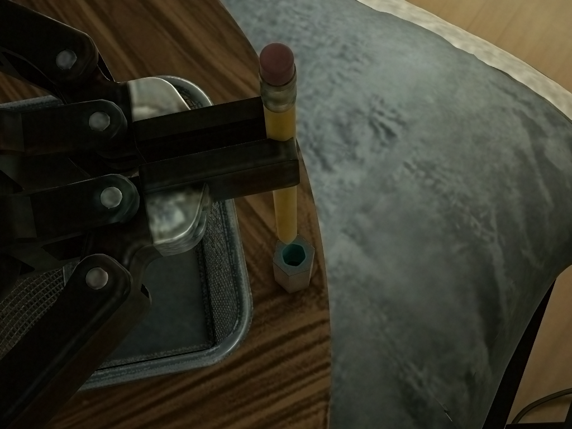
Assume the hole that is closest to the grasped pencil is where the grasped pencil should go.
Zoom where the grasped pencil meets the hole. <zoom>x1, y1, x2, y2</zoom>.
<zoom>250, 200, 350, 300</zoom>
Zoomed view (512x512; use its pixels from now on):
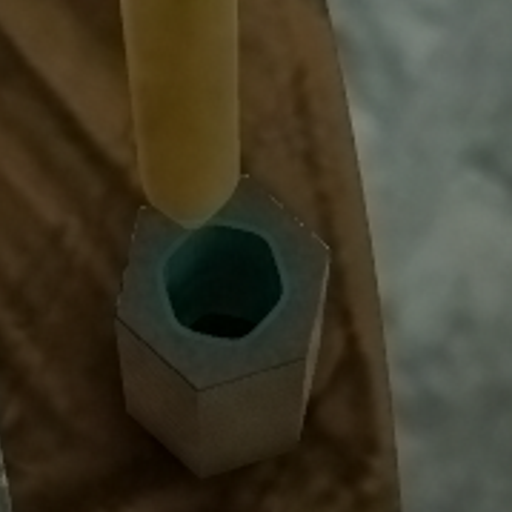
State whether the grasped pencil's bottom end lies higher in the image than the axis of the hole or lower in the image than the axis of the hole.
Higher
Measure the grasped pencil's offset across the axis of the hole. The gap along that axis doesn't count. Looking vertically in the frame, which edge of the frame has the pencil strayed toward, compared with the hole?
The top edge
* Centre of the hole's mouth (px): (222, 281)
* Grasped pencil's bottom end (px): (191, 223)
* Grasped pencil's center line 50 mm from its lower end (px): (182, 58)
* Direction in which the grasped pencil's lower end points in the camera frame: [0.02, 0.25, 0.97]
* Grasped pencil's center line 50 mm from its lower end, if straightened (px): (186, 61)
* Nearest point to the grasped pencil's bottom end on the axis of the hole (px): (222, 262)
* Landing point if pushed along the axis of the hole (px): (192, 243)
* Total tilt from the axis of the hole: 0°
